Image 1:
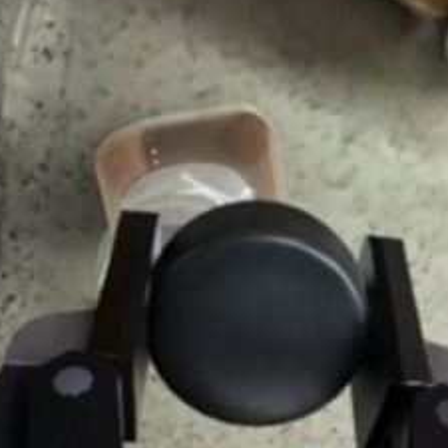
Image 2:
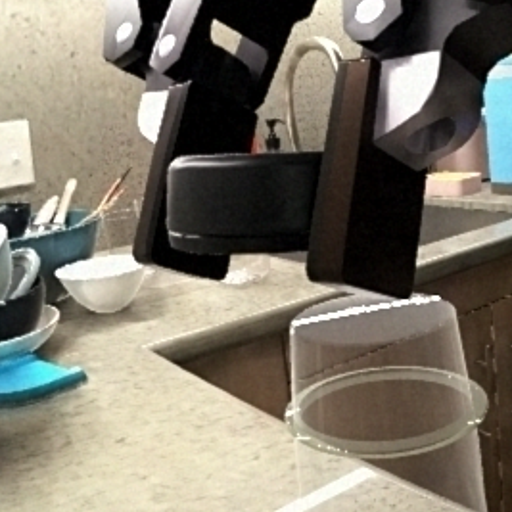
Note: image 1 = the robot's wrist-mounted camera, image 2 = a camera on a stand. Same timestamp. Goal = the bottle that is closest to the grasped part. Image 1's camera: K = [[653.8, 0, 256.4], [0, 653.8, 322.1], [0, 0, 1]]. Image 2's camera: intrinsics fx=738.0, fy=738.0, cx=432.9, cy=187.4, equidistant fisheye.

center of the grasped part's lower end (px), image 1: (255, 299)
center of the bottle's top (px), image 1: (172, 296)
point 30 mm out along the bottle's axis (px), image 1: (156, 350)
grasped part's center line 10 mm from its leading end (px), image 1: (256, 322)
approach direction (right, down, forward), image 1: [-0.03, -0.34, 0.94]
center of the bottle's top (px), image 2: (372, 314)
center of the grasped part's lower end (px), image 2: (274, 240)
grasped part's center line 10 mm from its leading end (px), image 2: (272, 186)
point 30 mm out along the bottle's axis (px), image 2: (357, 152)
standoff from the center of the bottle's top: 15 mm
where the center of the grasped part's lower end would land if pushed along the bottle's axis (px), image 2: (284, 315)
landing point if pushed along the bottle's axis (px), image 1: (253, 278)

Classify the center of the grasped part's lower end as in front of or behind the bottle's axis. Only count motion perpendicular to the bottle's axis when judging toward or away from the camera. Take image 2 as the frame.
behind

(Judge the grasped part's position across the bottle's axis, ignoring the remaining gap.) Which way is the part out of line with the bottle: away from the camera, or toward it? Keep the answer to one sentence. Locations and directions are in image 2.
It is out of line away from the camera.

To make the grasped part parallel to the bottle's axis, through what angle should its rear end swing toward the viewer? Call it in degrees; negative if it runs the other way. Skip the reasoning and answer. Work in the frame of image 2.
5

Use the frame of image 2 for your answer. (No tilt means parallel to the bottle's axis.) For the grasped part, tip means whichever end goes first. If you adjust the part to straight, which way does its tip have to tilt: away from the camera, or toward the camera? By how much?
Away from the camera, 5 degrees

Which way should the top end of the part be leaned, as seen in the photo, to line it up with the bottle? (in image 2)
Left

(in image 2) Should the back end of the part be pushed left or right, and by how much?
Left, 3°

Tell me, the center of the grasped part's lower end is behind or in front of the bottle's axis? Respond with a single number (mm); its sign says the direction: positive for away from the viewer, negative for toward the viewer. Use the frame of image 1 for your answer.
-6
